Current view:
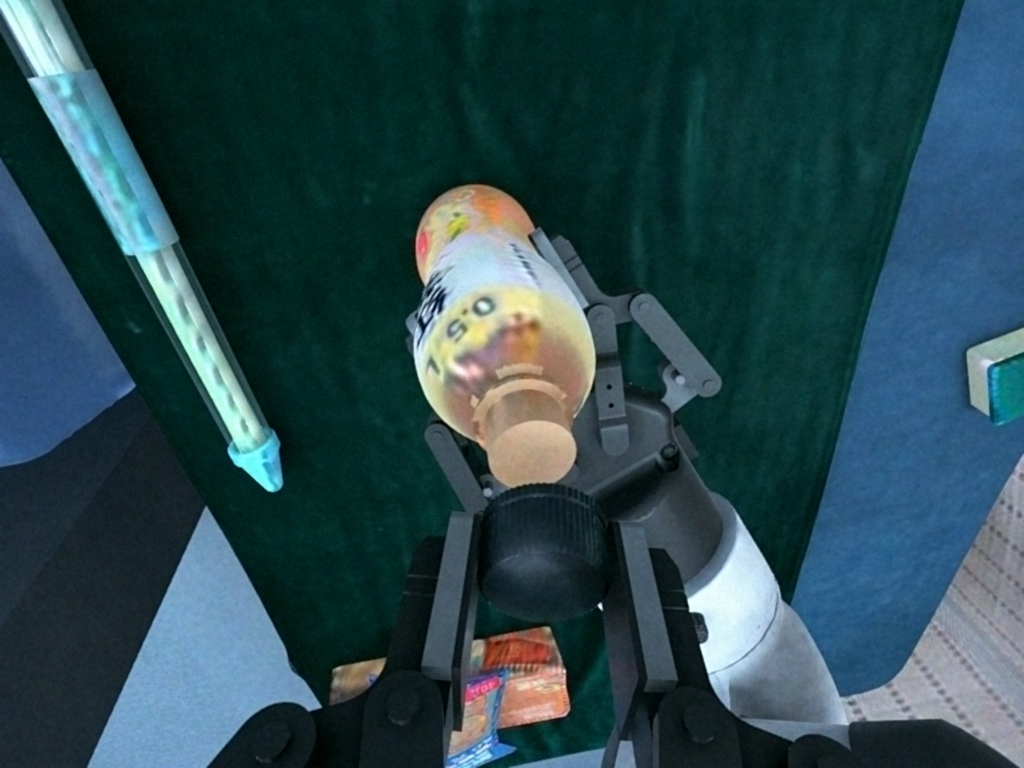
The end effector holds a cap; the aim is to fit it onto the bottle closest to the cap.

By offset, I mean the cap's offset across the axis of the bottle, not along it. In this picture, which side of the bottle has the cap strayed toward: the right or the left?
It has strayed toward the left.
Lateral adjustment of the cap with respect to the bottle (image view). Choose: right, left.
Right
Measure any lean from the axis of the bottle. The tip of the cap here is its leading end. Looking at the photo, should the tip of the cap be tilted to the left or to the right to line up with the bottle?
To the left.
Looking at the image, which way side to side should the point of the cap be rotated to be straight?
Left
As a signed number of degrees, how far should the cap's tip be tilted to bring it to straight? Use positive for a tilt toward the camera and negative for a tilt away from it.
-2°
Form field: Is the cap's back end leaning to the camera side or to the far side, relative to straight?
The back end leans 2° to the far side.
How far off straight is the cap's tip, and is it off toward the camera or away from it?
2°, toward the camera
